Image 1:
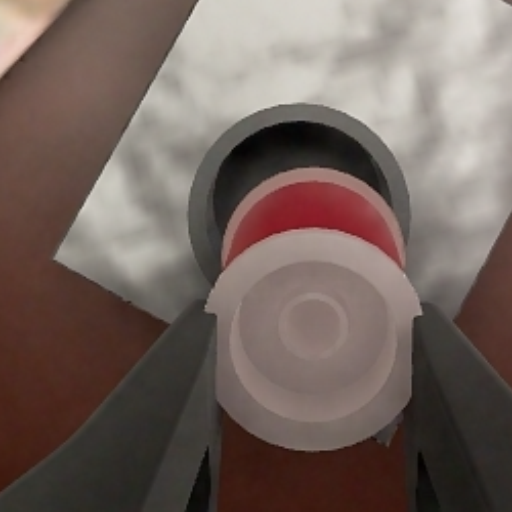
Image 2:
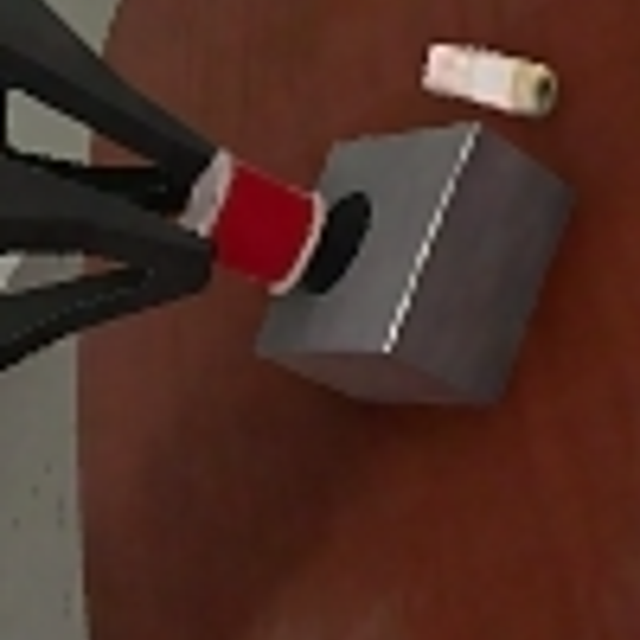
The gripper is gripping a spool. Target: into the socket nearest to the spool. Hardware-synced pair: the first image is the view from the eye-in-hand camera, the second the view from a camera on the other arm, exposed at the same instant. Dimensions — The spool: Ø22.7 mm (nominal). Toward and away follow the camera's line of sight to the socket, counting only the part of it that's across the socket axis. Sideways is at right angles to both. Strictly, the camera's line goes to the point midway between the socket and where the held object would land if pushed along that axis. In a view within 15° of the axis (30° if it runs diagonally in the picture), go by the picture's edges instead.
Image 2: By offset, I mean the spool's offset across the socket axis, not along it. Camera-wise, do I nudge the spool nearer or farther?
nearer

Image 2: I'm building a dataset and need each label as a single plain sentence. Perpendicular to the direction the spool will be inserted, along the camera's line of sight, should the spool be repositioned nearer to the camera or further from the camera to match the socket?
It should be repositioned nearer to the camera.

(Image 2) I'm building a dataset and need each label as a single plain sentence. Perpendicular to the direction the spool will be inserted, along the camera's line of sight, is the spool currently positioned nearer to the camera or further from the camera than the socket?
It is positioned further from the camera.

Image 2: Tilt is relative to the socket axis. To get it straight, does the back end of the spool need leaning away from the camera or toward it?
Toward the camera

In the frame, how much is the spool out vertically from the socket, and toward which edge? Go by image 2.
3.9 mm, toward the bottom edge

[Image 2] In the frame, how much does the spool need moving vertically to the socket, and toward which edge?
3.9 mm, toward the top edge

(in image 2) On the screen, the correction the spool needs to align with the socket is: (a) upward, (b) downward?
(a) upward

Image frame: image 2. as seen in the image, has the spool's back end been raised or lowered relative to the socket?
it's been lowered.
